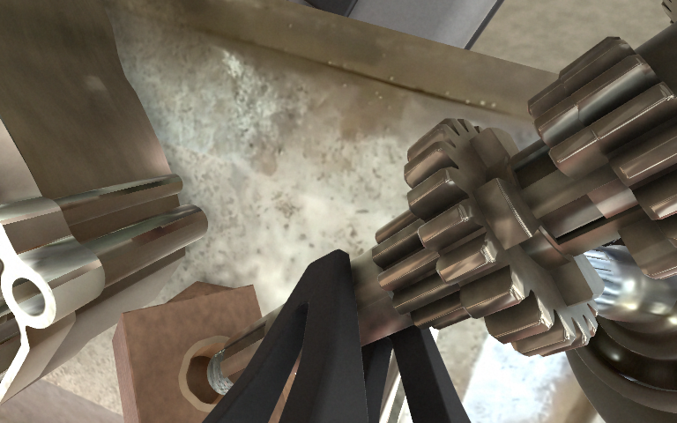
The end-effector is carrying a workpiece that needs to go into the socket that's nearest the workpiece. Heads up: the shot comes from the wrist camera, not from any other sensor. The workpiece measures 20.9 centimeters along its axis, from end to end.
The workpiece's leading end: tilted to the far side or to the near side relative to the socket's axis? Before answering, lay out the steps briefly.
If it were straight, the workpiece would be seen about 17° from end-on
It's seen about 28° from end-on
Its back end leans 28 - 17 = 11° to the far side, so its leading end points to the near side
So: near side

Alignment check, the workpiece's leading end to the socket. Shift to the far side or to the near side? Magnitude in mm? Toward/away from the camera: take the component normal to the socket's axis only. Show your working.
Leading end at (226, 372), socket at (216, 372)
Gap along the axis ≈ 2.2 mm
Pushed straight in, it lands at (225, 373)
Its miss has a component of 7.8 px to the far side
Scale that way ≈ 2.69 px/mm
Offset = 7.8 / 2.69 = 2.9 mm
So: 2.9 mm to the near side

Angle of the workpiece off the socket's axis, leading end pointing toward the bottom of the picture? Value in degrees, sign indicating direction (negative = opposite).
0
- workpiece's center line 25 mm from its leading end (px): (259, 355)
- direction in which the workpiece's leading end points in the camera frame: [-0.63, 0.49, 0.61]
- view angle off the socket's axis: 16°
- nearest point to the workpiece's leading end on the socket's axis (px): (217, 371)
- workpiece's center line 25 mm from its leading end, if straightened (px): (247, 361)
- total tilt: 11°
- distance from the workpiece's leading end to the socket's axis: 3.4 mm
